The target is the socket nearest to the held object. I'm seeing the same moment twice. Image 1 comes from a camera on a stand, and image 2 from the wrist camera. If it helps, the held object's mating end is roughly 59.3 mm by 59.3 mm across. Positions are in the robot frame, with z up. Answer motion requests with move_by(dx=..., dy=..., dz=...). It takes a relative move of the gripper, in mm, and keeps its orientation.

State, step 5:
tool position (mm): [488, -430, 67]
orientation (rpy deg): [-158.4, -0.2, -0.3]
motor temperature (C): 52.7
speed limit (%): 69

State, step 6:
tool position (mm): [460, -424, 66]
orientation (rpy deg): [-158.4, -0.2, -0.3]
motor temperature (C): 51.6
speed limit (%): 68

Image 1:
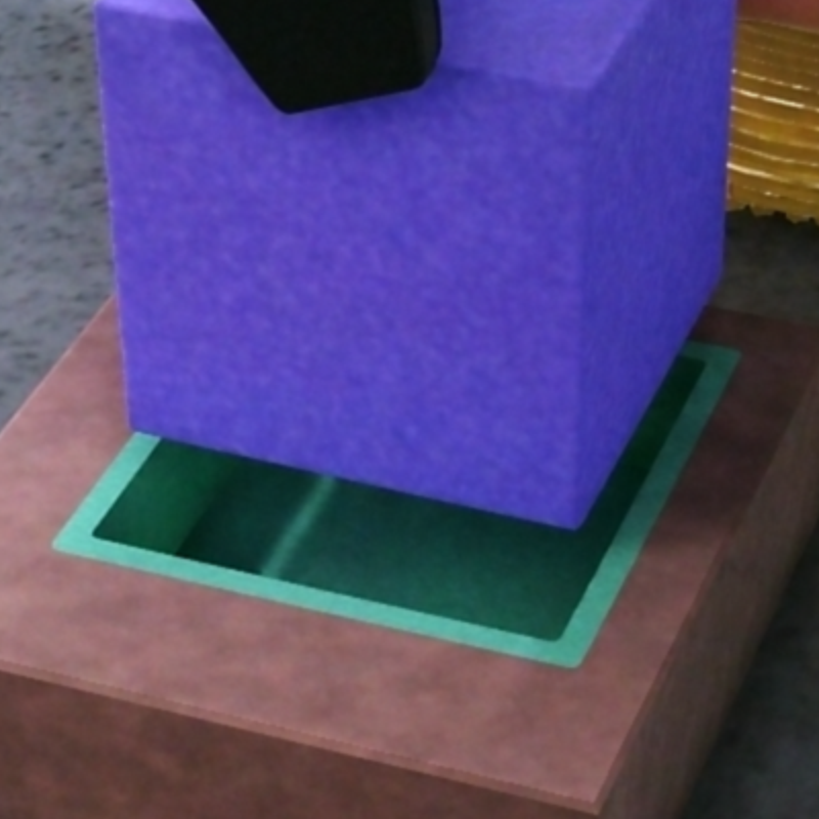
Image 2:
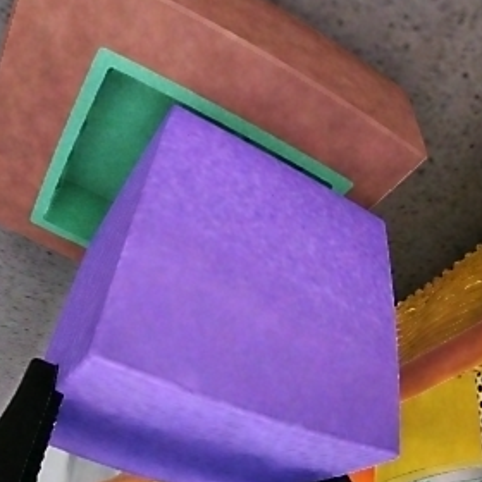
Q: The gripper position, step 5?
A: [488, -430, 67]

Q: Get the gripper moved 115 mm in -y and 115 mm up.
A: move_by(dx=0, dy=-115, dz=115)

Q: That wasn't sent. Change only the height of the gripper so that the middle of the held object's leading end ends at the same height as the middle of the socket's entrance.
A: move_by(dx=0, dy=0, dz=-4)
